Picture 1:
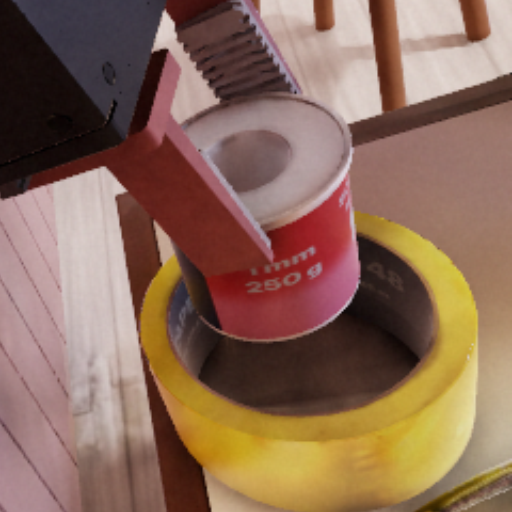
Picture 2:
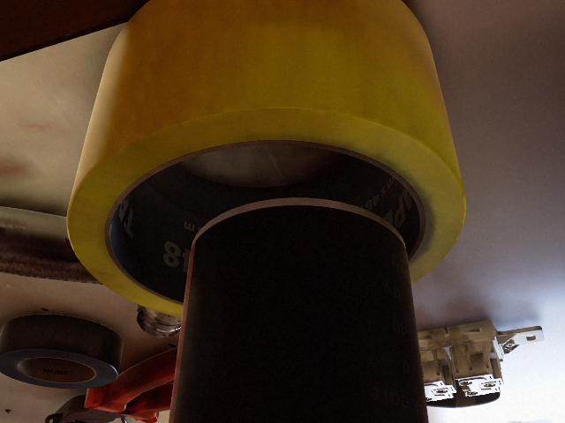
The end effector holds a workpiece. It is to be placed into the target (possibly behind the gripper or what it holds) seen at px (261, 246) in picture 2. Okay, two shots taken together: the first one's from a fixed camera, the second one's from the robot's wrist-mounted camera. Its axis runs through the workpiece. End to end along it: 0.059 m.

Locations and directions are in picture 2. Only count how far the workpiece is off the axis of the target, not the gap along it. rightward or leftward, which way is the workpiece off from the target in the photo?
rightward

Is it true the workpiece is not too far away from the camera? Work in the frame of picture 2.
Yes

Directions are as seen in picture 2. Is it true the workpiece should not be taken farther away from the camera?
No

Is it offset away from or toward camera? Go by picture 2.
Toward
